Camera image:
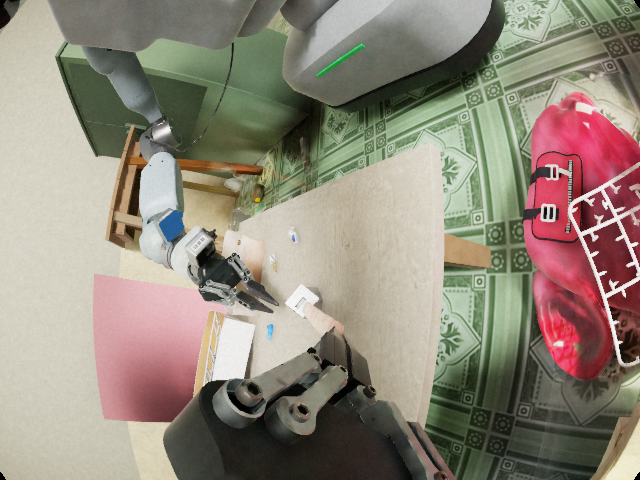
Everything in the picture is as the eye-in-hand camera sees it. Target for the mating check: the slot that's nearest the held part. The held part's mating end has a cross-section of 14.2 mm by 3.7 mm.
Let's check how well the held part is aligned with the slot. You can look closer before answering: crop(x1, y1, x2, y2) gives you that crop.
crop(260, 250, 360, 350)
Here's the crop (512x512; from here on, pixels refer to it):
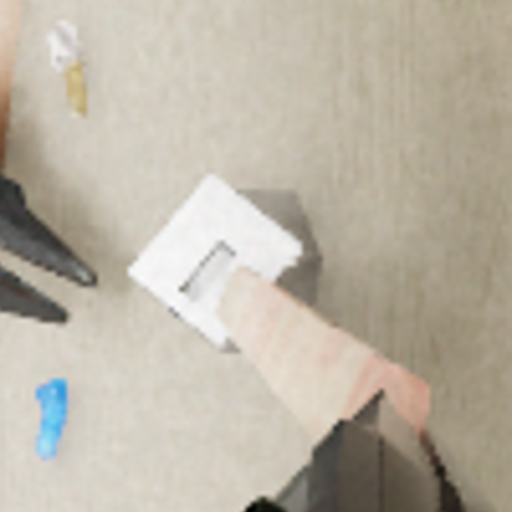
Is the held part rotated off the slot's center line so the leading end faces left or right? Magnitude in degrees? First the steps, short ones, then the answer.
Leading end at (232, 291)
50 mm back along its center line: (257, 314)
If it were straight, that would be at (233, 264)
The difference has a component of 24.1 px right
At about 4.92 px/mm, that's 24.1 / 4.92 = 4.9 mm
Its back end leans asin(4.9 / 50) = 6° that way, so its leading end points left
Answer: 6 degrees left
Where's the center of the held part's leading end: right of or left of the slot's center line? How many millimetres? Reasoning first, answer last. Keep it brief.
Leading end at (232, 291), slot at (208, 271)
Gap along the axis ≈ 2.3 mm
Pushed straight in, it lands at (232, 292)
Its miss has a component of 24.2 px right
Scale that way ≈ 4.16 px/mm
Offset = 24.2 / 4.16 = 5.8 mm
Answer: 5.8 mm right
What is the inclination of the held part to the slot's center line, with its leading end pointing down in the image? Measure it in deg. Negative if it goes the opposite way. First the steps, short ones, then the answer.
Leading end at (232, 291)
50 mm back along its center line: (257, 314)
If it were straight, that would be at (233, 264)
The difference has a component of 48.9 px down in the image
At about 4.85 px/mm, that's 48.9 / 4.85 = 10.1 mm
Its back end leans asin(10.1 / 50) = 12° that way, so its leading end points up in the image
Answer: -12
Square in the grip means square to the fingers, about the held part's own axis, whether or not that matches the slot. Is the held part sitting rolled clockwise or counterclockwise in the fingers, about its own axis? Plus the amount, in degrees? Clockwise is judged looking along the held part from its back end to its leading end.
14 degrees counterclockwise
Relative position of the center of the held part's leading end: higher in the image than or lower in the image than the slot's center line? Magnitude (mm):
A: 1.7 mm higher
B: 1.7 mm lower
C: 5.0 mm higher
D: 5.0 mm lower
D
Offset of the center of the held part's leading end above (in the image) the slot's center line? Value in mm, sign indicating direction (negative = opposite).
-5.0
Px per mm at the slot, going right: 4.2
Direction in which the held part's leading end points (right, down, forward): [-0.15, 0.15, 0.98]
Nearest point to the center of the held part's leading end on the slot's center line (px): (208, 269)
